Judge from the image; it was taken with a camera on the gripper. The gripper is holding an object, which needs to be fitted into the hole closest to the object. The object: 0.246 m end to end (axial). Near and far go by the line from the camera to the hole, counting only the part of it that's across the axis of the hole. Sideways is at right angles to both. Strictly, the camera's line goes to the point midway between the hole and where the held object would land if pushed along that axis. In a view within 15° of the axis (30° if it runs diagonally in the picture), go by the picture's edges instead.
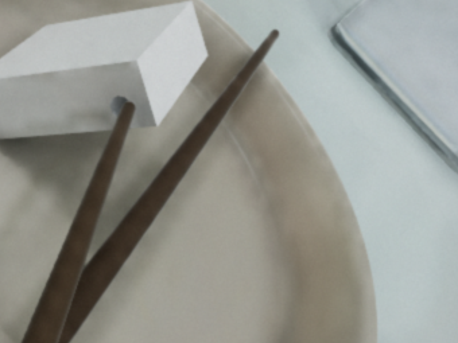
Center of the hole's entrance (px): (121, 107)
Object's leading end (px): (130, 105)
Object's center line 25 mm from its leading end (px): (110, 155)
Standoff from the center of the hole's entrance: 1.6 mm
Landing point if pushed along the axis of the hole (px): (132, 102)
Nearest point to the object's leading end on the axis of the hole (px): (118, 110)
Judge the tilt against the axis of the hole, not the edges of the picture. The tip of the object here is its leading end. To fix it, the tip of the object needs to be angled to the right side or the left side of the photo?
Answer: It needs to be angled to the right side.
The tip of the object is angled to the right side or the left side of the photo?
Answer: It is angled to the left side.
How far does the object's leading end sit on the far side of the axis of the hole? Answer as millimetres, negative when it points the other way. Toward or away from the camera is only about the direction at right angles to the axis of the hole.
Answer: -3.8
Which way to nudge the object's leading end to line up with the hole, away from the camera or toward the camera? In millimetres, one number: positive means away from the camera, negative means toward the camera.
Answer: 3.8
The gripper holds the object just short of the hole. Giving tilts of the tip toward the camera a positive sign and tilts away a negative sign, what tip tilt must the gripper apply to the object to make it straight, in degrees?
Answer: +7°
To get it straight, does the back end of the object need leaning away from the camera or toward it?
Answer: Away from the camera
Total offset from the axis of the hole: 4.1 mm
